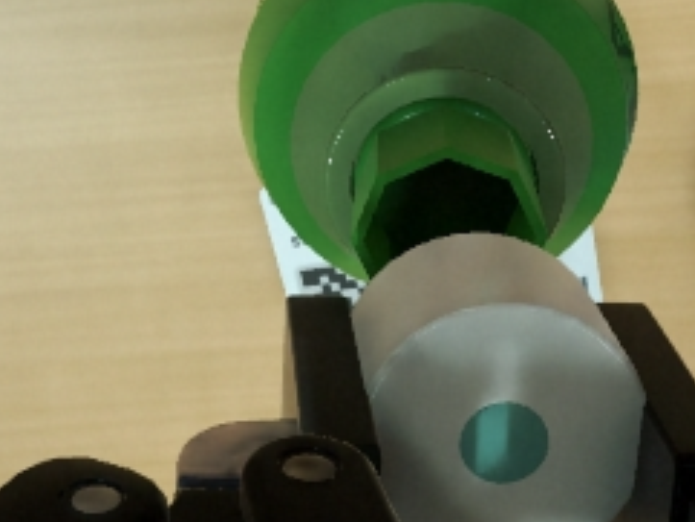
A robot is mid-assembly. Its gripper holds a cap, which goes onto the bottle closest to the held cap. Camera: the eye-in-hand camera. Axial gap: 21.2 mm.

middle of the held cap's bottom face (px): (470, 353)
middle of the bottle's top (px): (448, 238)
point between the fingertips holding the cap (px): (458, 376)
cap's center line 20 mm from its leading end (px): (503, 440)
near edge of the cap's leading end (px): (457, 231)
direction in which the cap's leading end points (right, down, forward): [-0.02, -0.26, 0.96]
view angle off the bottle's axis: 23 degrees
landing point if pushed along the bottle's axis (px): (461, 274)
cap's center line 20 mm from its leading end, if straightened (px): (481, 447)
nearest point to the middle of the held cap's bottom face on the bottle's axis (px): (456, 313)
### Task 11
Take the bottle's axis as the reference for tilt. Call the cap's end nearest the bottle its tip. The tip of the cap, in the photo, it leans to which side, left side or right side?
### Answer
left
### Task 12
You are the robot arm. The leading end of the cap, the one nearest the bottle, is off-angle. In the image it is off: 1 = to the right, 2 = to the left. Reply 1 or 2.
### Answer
2
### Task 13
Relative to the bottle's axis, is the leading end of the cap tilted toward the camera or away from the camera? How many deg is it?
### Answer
away, 2 degrees
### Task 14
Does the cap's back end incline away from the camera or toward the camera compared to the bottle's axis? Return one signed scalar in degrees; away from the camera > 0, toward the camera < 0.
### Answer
-2
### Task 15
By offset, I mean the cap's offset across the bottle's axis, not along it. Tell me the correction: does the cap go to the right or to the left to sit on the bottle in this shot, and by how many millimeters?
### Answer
To the left, 1.2 millimeters
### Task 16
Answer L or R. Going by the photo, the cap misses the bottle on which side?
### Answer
R
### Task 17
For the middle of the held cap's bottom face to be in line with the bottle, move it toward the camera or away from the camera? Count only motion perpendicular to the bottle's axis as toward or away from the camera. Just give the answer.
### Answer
toward
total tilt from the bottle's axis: 7 degrees
